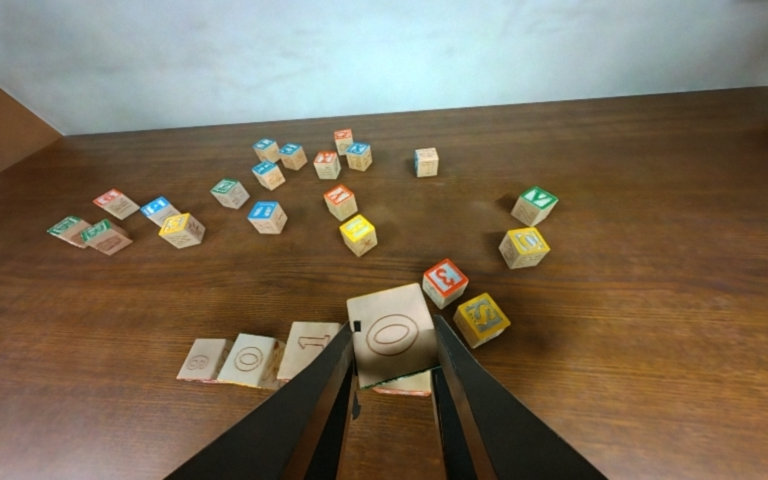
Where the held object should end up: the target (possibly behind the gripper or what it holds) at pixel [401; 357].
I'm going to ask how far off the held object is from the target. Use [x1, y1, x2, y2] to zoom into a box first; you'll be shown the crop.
[340, 280, 480, 420]
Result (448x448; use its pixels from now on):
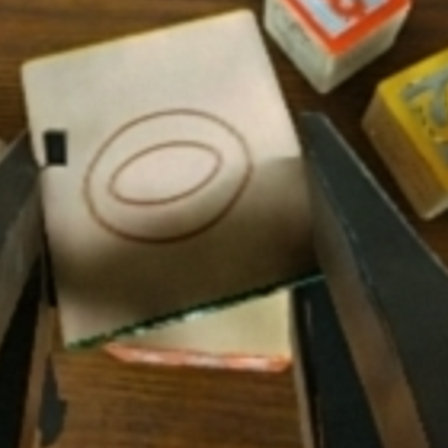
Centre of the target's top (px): [198, 246]
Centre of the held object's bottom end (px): [164, 202]
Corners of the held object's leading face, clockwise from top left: [47, 124], [229, 79], [296, 288], [85, 350]
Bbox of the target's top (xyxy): [102, 150, 293, 362]
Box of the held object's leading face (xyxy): [47, 79, 296, 350]
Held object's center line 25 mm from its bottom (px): [169, 165]
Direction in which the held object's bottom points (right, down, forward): [0.01, 0.55, 0.83]
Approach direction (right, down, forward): [0.09, 0.60, 0.79]
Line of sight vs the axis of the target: 10°
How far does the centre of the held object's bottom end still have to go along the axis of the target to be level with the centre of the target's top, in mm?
Hard to tell when looking along the axis: probably 17 to 31 mm. A look from the side would settle it.
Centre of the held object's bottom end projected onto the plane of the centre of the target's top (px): [172, 230]
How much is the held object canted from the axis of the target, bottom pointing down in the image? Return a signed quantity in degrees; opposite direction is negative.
-4
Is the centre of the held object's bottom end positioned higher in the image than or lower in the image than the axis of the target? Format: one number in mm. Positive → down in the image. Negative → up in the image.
-2.6
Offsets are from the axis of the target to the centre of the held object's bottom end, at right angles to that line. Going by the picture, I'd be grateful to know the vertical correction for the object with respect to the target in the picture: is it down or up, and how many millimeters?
Down, 2.6 mm
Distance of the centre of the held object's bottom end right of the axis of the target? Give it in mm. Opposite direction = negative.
-4.3
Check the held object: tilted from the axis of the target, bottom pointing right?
No
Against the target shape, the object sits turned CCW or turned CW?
CCW
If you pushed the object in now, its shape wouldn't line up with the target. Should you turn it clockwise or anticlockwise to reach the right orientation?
Turn it clockwise.
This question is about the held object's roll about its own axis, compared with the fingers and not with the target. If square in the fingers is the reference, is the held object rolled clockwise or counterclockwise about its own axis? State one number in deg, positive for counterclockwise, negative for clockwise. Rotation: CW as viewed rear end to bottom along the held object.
+15
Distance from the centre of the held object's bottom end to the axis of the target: 5.0 mm
